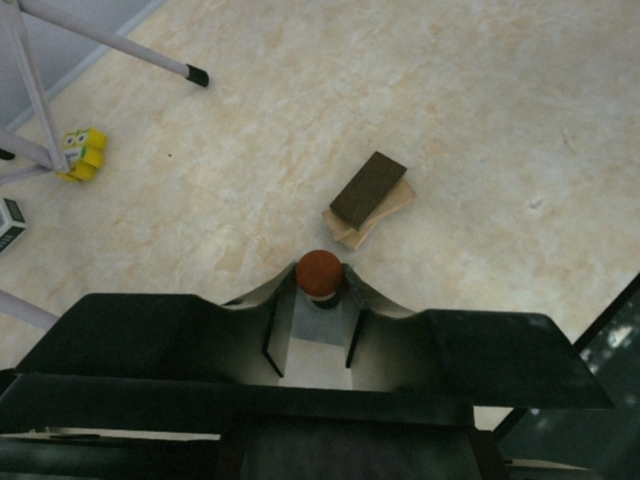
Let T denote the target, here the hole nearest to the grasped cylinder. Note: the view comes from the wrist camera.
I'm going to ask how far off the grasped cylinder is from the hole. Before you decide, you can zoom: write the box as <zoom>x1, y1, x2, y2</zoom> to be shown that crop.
<zoom>270, 240, 390, 360</zoom>
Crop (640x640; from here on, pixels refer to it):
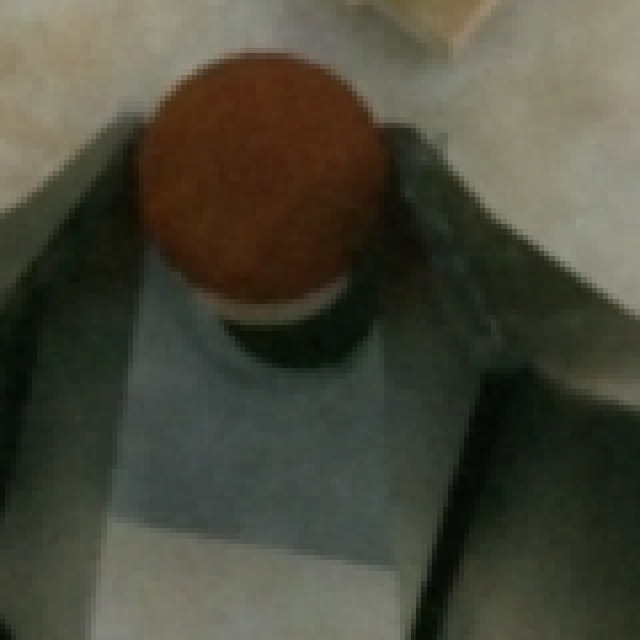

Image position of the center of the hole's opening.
[281, 269]

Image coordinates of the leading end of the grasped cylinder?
[265, 217]

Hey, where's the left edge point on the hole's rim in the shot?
[179, 269]

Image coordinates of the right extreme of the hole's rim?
[387, 269]

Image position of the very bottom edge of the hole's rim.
[282, 379]

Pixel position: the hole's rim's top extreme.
[281, 163]

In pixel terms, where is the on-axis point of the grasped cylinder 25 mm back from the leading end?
[262, 179]

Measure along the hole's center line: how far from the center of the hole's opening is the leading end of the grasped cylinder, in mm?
Unclear when looking along the axis: probably 3 to 20 mm. A look from the side would settle it.

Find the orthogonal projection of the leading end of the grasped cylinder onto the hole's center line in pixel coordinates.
[271, 268]

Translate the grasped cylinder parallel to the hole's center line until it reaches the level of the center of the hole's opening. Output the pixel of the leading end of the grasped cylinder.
[276, 220]

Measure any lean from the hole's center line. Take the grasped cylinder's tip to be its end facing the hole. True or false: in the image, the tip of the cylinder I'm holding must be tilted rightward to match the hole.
True

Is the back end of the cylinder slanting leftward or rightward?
It slants rightward.

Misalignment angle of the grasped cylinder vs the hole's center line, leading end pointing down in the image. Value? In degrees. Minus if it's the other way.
+7

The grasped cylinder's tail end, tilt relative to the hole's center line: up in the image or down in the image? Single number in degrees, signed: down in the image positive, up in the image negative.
-7

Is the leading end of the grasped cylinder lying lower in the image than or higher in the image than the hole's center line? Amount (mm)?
Higher, 7.0 mm
